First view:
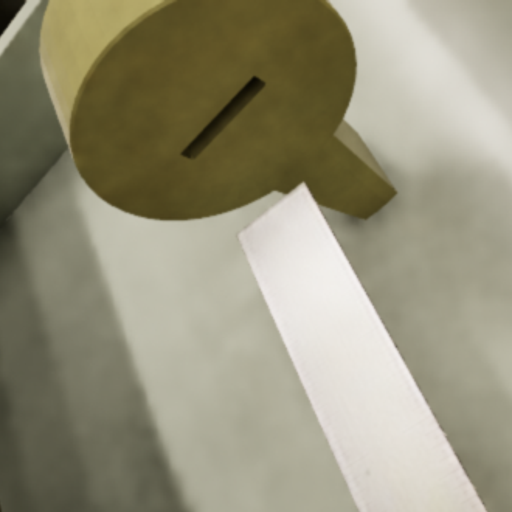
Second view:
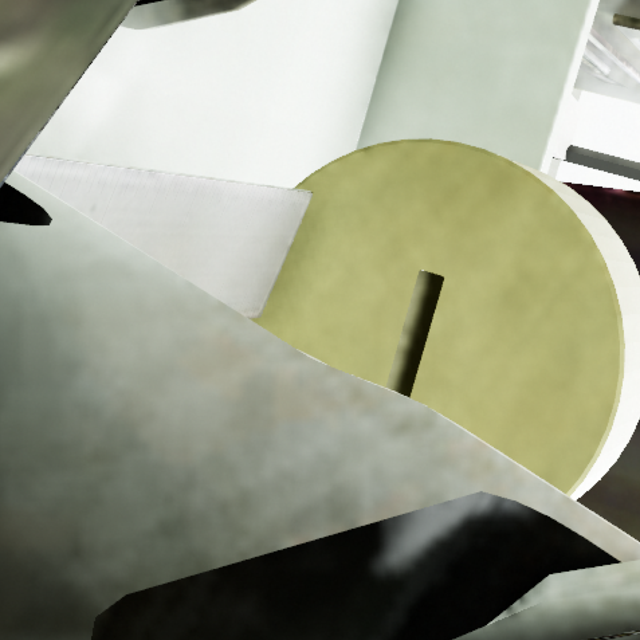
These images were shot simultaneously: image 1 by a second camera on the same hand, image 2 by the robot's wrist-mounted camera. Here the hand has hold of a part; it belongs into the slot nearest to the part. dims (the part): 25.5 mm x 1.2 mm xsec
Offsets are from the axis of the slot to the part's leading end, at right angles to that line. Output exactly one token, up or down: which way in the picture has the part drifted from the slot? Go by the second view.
up

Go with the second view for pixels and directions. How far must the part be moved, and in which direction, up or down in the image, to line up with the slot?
17.5 mm down

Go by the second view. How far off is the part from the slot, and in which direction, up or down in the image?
17.5 mm up

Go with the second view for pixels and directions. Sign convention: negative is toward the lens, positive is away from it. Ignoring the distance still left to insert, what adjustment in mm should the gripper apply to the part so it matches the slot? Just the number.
-19.8

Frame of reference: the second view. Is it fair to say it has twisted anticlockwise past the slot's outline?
No

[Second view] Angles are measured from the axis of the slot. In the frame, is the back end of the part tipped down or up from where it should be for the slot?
down

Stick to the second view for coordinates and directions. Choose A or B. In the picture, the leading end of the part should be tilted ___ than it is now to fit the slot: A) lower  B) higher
A

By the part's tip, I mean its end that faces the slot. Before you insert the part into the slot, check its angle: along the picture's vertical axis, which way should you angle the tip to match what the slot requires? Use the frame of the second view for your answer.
Down

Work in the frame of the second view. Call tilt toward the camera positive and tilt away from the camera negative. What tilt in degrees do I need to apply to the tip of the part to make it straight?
+4°

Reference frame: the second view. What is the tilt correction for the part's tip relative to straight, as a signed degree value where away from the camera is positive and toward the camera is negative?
-4°
